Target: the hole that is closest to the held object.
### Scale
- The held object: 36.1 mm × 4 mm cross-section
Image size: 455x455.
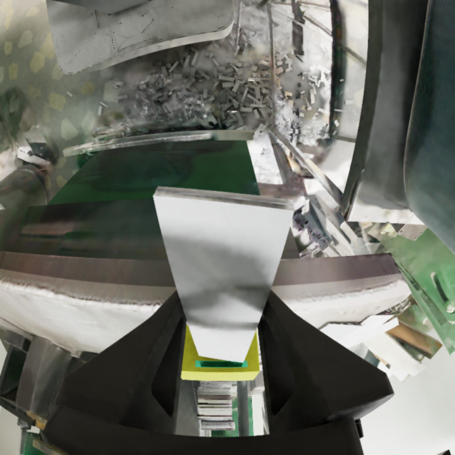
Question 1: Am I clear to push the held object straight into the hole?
Not yet. Roll the held object 9.2° anticlockwise, as seen from its back end. Shift the held object 4 mm toward the bottom of the picture. Then guide it straight in.

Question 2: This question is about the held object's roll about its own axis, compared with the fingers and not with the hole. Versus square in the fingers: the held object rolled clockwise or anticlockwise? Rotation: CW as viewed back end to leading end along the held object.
Clockwise

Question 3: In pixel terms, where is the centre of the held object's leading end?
[221, 357]

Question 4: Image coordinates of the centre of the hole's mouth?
[221, 364]

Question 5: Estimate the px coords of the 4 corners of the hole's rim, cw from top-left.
[199, 360], [243, 361], [244, 366], [198, 366]

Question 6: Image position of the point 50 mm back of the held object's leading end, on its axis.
[221, 338]

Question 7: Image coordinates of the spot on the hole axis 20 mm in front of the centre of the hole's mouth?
[221, 358]

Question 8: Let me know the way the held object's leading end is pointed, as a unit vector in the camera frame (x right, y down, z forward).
[-0.02, 0.73, 0.68]

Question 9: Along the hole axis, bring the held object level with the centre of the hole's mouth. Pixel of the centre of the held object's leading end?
[221, 360]

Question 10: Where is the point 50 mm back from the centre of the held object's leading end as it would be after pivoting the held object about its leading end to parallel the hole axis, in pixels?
[221, 336]

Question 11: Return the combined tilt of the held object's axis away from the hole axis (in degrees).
1.5°
